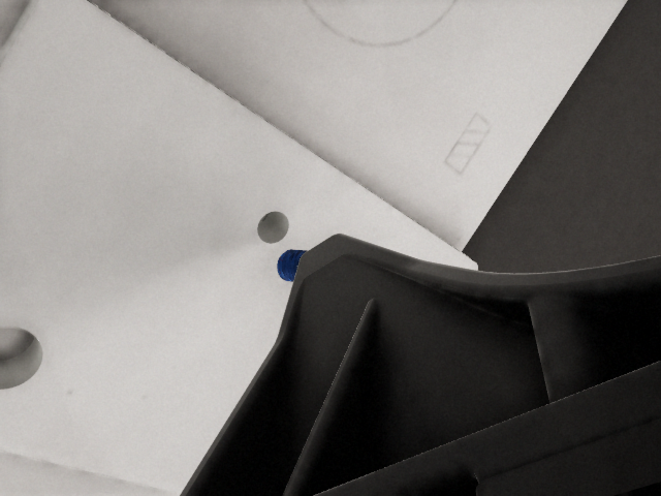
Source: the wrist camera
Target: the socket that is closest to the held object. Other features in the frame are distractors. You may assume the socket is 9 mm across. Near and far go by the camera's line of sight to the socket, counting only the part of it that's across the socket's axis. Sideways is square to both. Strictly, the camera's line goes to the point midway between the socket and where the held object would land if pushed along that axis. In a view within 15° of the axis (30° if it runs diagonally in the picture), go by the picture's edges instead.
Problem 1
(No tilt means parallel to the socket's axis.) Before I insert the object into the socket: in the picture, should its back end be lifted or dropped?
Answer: Dropped
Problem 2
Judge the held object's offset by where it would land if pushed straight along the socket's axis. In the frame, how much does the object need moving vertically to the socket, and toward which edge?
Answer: 4.4 mm, toward the top edge
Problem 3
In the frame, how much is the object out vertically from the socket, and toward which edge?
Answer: 4.4 mm, toward the bottom edge
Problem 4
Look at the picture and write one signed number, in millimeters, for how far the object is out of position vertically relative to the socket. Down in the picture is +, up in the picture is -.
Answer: +4.4 mm
